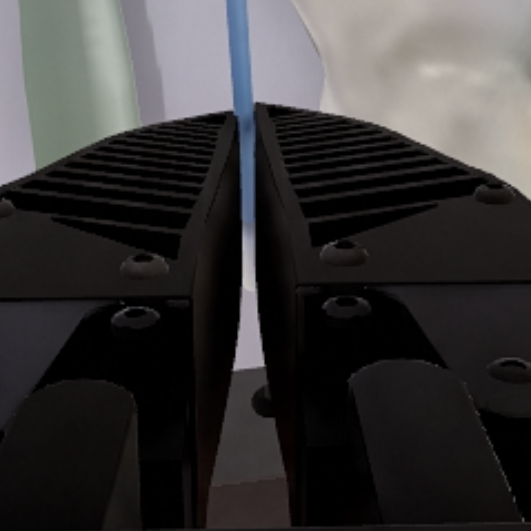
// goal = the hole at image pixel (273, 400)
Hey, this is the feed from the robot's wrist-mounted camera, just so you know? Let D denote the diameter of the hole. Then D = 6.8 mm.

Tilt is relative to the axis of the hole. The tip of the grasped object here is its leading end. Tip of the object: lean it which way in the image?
Right

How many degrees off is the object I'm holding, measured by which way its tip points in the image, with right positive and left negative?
-5°

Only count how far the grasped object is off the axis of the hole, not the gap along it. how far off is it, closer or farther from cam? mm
farther, 7.6 mm

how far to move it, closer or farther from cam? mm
closer, 7.6 mm

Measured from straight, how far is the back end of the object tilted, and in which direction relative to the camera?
5°, toward the camera
